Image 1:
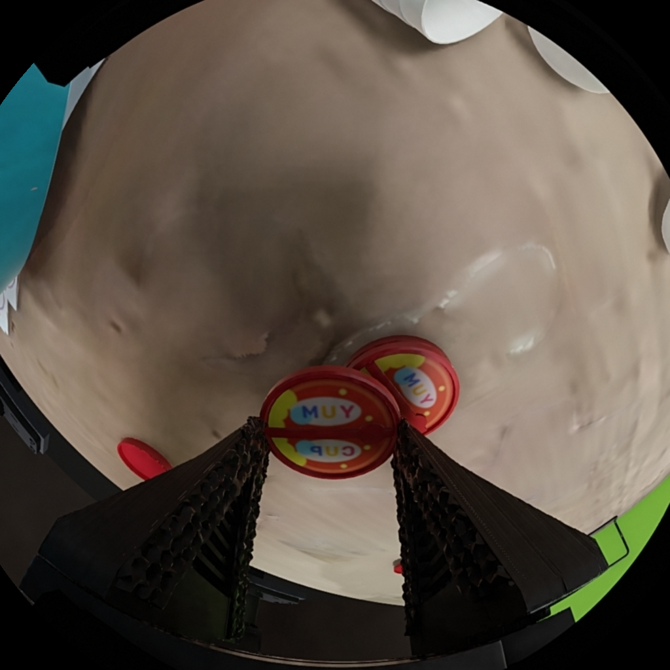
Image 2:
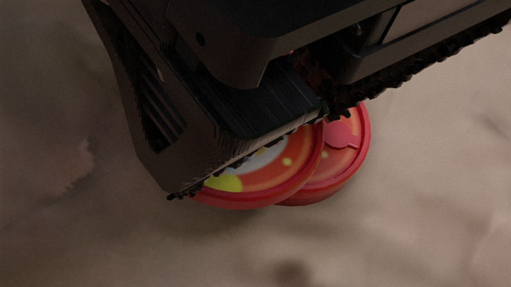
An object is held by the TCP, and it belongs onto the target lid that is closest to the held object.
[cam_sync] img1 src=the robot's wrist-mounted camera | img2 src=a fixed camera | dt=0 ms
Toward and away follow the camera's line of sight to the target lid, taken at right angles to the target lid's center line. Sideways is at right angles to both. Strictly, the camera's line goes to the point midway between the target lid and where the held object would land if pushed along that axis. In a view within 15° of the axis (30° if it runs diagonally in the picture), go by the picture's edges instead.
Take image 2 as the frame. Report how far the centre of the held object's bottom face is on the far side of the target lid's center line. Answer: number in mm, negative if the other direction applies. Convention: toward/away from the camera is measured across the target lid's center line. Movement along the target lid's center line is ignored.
-22.8
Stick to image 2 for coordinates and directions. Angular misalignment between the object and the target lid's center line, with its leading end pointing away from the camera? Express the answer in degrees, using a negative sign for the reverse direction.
-3.2
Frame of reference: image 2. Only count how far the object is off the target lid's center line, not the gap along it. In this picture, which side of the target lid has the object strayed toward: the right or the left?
It has strayed toward the left.
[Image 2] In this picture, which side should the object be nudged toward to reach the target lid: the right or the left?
It should be nudged toward the right.
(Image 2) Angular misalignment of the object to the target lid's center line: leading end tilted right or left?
Right
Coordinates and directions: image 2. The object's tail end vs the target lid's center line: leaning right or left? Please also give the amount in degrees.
4.3° left
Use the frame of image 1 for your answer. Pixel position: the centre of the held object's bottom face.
(330, 427)
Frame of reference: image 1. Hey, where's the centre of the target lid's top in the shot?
(399, 403)
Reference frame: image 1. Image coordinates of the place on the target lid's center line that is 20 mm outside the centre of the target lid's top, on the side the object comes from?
(406, 440)
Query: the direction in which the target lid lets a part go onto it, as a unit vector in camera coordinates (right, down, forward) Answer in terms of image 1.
[0.06, -0.44, 0.89]
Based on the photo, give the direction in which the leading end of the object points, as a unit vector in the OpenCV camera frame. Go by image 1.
[0.05, -0.36, 0.93]
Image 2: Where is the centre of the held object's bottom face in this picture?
(229, 129)
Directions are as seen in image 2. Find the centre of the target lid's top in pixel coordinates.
(289, 115)
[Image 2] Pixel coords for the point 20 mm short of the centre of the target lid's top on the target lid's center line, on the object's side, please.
(310, 76)
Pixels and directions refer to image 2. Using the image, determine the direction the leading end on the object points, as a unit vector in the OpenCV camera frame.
[-0.20, 0.58, 0.79]
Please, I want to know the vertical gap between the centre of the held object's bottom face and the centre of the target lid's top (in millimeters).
13.4
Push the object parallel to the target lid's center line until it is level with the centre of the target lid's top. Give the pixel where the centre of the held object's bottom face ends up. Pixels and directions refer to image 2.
(218, 154)
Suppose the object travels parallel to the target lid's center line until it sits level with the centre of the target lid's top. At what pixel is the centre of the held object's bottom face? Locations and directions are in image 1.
(332, 403)
